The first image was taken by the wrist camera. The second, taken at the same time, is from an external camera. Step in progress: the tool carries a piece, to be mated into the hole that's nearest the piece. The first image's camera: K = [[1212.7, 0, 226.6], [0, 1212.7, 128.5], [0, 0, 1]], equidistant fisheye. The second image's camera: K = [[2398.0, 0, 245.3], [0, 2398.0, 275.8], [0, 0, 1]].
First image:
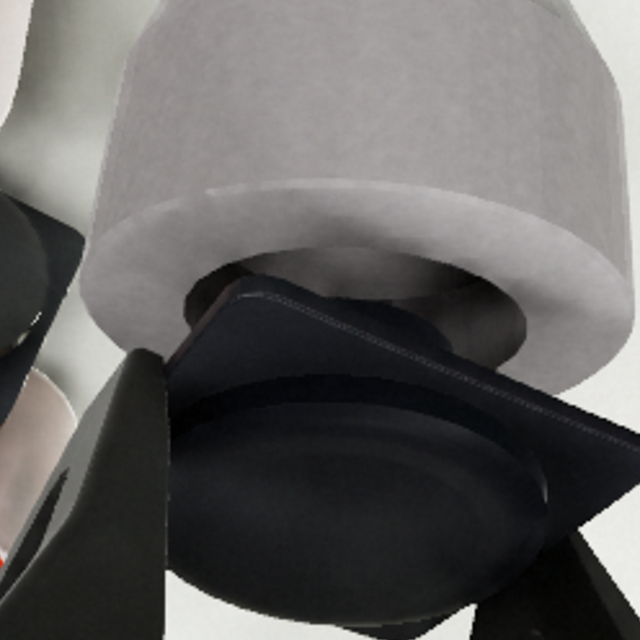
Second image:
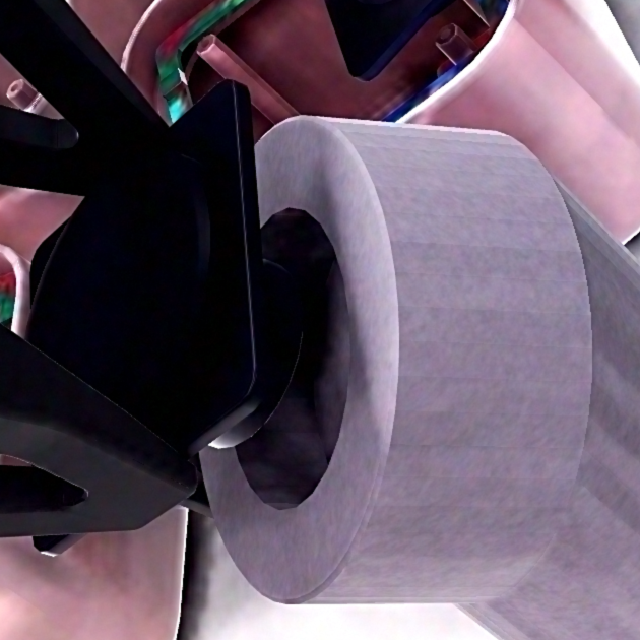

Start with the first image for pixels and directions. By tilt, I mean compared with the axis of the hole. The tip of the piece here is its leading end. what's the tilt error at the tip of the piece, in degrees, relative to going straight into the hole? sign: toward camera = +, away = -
-18°
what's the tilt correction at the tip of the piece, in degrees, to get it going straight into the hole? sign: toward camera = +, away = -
+18°
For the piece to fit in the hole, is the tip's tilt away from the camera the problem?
Yes
